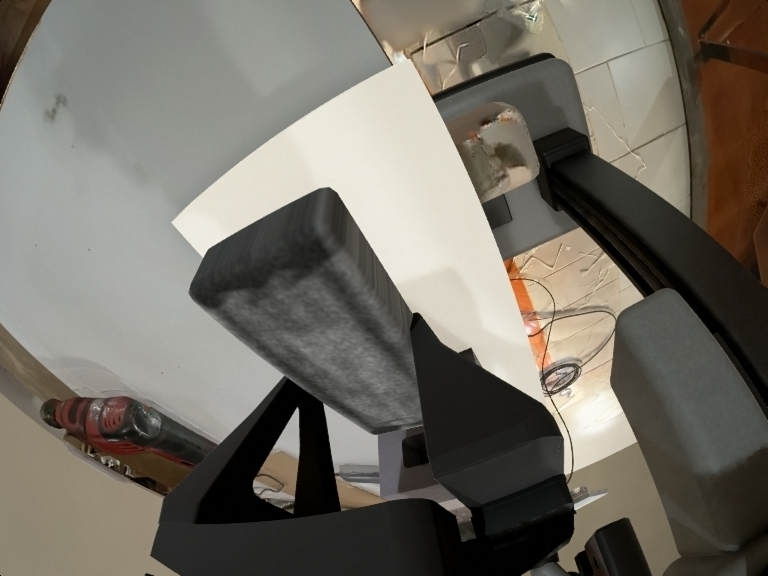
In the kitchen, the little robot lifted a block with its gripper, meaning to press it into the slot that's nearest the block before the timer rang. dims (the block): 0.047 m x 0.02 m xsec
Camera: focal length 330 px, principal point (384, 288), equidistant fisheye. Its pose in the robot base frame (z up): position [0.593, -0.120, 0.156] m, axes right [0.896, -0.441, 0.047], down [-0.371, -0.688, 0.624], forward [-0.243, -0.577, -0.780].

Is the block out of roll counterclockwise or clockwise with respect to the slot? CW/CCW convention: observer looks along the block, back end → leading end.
Clockwise
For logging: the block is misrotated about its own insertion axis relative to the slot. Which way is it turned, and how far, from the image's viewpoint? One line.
clockwise 3 degrees
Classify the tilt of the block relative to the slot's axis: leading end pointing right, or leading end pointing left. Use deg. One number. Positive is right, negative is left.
-5
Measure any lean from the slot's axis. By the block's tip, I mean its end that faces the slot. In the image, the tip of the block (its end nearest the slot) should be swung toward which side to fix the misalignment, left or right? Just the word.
right
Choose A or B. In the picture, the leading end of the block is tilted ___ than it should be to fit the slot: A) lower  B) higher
B
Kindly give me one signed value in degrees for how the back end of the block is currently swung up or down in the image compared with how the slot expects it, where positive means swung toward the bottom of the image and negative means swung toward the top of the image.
+6°
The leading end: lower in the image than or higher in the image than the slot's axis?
Higher
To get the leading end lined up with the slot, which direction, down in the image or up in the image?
Down
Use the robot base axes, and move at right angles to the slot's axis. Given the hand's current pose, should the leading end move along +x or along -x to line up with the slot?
-x
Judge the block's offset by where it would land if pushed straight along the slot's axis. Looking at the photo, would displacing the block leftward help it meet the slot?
Yes
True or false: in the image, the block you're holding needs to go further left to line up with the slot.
True
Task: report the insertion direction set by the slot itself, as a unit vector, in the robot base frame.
[0.06, -1.00, 0.00]
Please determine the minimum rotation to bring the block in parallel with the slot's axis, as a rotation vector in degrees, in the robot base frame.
[-6, 0, 5]
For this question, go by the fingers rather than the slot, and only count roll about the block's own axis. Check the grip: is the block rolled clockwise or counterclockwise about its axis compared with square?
Clockwise
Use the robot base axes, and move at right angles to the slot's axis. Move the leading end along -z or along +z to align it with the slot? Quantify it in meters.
0.0038 m +z
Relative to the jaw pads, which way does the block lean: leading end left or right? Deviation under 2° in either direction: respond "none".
none
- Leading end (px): (413, 410)
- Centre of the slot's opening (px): (438, 443)
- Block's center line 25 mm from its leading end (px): (394, 391)
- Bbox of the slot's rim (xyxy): [401, 415, 481, 469]
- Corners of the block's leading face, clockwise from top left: (372, 403), (454, 382), (460, 417), (373, 436)
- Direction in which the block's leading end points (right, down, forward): [0.41, 0.62, 0.66]
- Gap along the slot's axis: 0.0394 m
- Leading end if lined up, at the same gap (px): (409, 418)
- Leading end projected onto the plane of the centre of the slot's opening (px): (442, 436)
